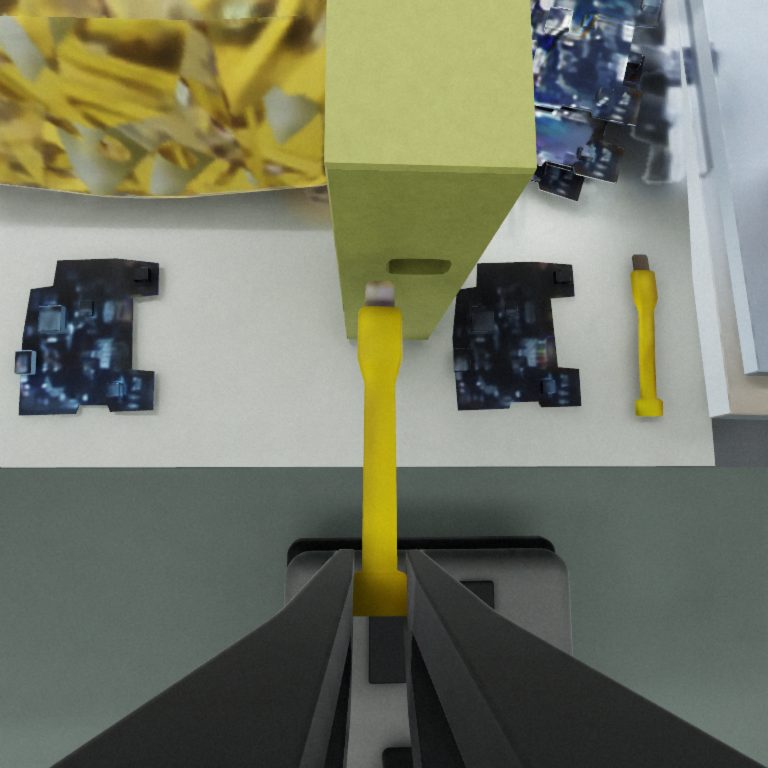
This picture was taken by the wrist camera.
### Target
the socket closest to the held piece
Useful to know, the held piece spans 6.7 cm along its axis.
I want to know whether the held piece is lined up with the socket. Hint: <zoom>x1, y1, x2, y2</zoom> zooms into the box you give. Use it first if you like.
<zoom>220, 210, 520, 510</zoom>
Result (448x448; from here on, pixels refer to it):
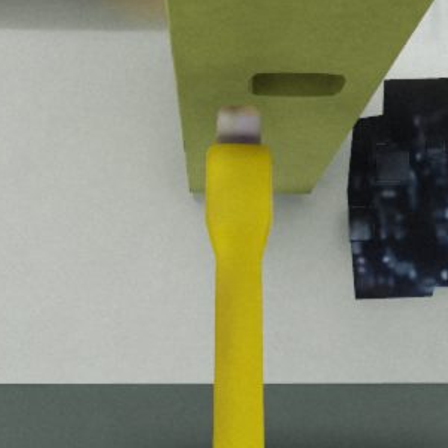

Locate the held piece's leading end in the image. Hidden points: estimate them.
[239, 108]

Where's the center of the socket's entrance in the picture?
[296, 85]

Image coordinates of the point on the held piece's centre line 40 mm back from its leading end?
[238, 375]

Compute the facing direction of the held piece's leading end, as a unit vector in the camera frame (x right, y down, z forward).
[0.00, -0.94, 0.35]

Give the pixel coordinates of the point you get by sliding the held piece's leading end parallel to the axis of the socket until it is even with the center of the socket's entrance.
[239, 68]

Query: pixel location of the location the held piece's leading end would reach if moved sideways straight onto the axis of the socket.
[296, 122]

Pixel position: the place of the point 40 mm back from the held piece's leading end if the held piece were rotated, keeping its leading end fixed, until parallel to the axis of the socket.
[238, 381]

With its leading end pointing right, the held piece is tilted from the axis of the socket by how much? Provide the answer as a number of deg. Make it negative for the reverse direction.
-0.5

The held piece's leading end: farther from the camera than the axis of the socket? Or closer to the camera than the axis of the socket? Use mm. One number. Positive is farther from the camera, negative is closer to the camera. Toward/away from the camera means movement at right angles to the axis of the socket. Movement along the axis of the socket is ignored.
-7.1

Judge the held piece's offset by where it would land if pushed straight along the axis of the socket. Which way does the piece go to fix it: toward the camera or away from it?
Away from the camera, 7.1 mm.

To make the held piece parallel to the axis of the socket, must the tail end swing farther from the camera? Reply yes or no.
yes
